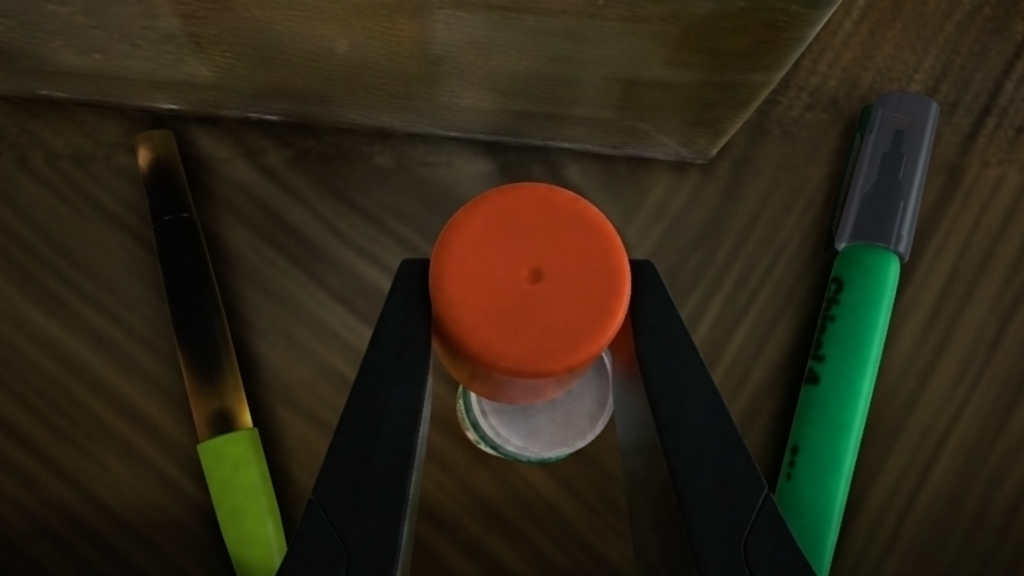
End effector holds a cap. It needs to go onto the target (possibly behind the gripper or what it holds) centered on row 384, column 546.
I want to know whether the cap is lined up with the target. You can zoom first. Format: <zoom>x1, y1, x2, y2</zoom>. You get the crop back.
<zoom>280, 60, 760, 540</zoom>
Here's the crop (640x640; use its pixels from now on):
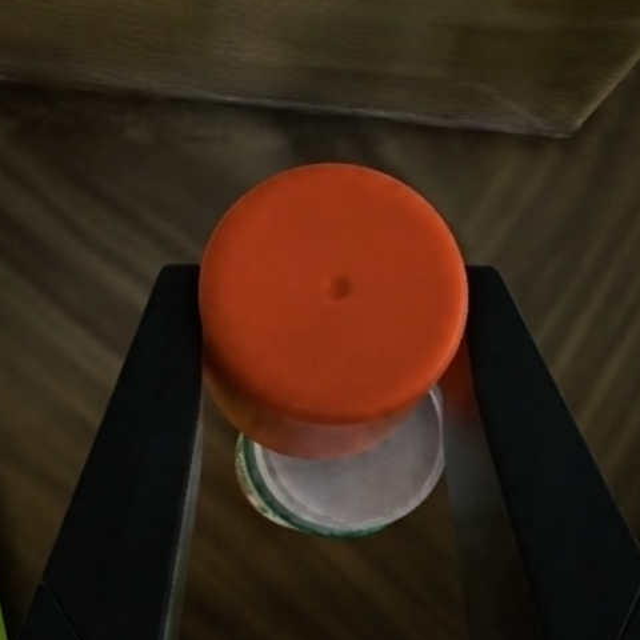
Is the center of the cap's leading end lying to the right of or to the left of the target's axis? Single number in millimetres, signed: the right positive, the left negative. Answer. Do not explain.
-6
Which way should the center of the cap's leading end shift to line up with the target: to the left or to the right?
Right
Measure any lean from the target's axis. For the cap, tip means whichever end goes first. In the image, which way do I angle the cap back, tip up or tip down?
Tip up
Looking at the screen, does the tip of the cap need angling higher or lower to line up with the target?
Higher
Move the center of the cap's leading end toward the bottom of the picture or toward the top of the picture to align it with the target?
Down
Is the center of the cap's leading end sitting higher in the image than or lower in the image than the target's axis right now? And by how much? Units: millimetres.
9 mm higher
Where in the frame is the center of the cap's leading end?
(317,343)
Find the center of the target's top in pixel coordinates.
(355,432)
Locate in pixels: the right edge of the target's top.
(450,432)
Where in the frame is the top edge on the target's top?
(354,336)
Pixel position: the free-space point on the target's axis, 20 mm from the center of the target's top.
(375,421)
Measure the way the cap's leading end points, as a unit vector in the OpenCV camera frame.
[-0.07, 0.26, 0.96]
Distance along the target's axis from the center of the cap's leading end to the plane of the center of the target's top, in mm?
Hard to tell when looking along the axis: probably 9 to 26 mm. A look from the side would settle it.
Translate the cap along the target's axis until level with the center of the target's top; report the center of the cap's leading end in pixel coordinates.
(308,357)
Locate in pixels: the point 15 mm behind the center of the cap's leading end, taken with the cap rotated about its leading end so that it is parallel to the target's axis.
(328,324)
